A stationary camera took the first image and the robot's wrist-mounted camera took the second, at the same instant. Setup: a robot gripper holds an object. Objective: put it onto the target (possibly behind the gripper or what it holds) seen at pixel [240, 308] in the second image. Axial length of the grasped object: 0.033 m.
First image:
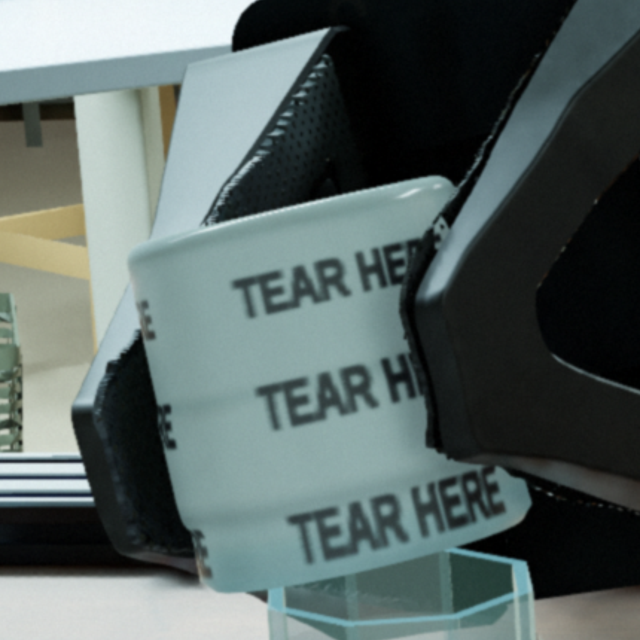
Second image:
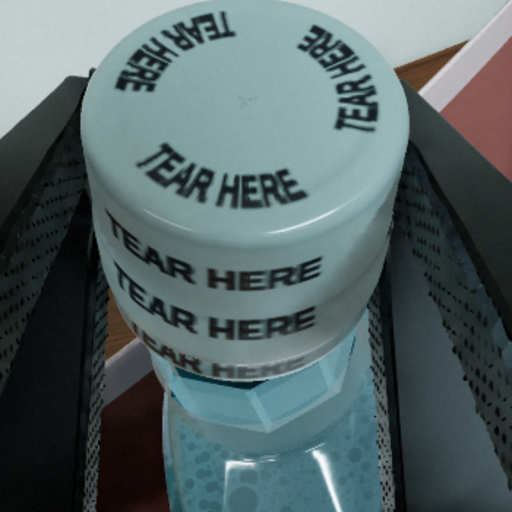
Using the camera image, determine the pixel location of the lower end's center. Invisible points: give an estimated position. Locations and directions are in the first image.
x=369, y=553
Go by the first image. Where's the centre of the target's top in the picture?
x=399, y=584
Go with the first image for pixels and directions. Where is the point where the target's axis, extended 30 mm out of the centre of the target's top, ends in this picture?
x=378, y=270
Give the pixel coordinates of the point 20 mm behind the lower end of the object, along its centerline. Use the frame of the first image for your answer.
x=319, y=343
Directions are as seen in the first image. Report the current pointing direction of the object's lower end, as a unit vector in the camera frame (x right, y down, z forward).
[0.22, 0.97, 0.13]
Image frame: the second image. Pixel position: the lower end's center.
x=242, y=268
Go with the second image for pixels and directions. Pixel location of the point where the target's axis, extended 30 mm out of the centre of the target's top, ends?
x=173, y=158
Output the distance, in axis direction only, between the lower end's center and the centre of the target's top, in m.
0.0040
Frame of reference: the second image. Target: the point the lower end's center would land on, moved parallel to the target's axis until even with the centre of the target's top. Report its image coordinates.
x=248, y=284
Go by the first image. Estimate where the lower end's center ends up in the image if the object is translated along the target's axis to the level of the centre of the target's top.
x=371, y=594
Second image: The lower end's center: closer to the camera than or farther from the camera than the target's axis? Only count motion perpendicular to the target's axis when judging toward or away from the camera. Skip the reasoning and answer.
farther
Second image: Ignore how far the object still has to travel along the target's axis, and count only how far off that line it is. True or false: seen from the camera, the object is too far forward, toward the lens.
False
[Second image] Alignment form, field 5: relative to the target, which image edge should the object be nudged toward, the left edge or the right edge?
Left edge
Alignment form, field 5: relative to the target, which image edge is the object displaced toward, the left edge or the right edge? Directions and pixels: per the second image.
Right edge
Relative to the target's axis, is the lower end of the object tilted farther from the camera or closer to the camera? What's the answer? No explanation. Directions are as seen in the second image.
farther
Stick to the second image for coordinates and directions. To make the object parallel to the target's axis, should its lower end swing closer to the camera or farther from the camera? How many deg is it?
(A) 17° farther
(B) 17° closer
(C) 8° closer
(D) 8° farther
C
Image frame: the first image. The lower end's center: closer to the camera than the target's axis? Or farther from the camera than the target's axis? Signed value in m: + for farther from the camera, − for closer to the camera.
-0.0026
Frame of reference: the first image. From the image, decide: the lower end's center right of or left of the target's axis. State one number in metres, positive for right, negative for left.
-0.0026
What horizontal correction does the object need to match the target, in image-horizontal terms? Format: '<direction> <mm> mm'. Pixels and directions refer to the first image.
right 2.6 mm
